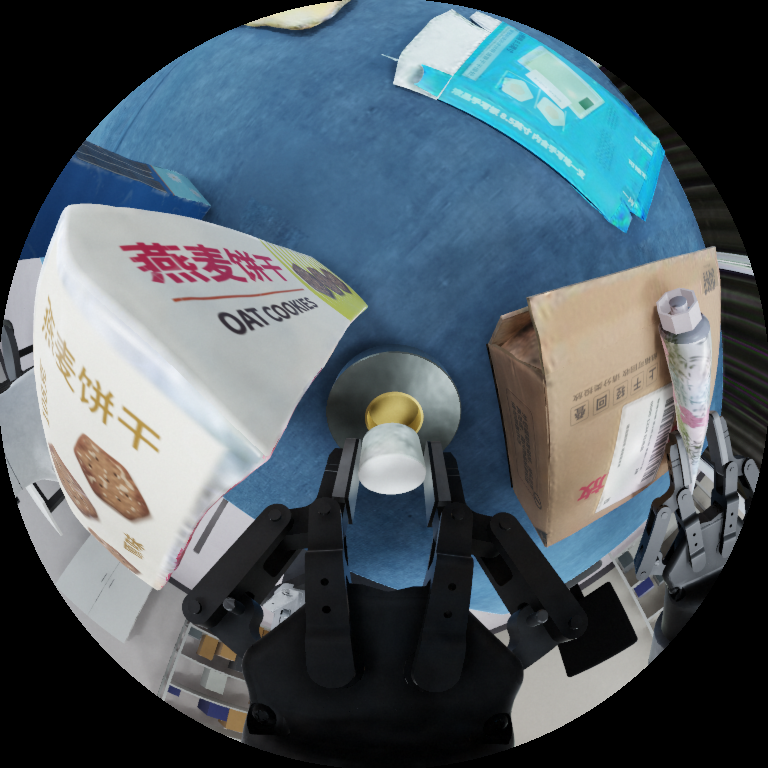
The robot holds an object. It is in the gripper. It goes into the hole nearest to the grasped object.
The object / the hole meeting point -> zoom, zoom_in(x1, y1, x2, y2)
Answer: zoom_in(330, 360, 460, 490)
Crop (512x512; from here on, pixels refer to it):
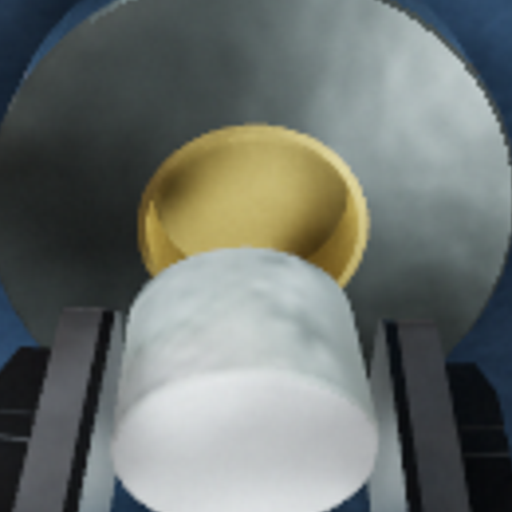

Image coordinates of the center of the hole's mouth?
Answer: (252, 230)

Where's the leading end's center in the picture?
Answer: (240, 325)

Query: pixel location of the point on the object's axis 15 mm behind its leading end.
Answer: (243, 410)

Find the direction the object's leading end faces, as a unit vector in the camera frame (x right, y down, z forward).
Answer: [-0.01, -0.57, 0.82]

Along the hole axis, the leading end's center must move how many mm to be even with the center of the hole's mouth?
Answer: 27 mm

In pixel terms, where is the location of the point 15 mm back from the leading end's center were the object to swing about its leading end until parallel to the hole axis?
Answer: (242, 392)

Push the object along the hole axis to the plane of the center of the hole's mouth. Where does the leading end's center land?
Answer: (237, 230)

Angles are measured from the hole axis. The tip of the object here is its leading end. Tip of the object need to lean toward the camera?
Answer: No

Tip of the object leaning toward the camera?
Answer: Yes

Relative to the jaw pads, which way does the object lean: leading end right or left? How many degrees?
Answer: 3° left

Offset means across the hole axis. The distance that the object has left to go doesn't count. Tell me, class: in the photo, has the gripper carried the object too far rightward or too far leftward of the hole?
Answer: It has carried it too far leftward.

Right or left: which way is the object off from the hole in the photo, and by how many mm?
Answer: Left, 2 mm

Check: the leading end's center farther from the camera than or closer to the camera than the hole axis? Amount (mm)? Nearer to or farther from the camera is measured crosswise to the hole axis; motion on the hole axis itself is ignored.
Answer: 0 mm

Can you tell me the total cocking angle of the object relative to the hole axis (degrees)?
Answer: 13
